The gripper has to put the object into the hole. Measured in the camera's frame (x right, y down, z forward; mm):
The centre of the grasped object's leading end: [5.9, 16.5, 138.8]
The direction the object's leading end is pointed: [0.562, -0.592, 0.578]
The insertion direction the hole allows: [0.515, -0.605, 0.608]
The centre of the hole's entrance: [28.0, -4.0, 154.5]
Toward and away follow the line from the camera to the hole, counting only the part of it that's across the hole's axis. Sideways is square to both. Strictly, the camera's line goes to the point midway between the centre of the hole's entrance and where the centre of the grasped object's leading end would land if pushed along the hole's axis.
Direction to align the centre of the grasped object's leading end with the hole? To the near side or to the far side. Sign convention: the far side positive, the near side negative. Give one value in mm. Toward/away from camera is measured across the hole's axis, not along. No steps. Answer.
-5
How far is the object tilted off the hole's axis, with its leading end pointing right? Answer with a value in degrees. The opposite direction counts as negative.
2.8
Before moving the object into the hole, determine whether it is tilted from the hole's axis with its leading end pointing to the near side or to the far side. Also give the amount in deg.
1.7° to the near side
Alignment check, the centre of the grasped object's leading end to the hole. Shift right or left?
Right
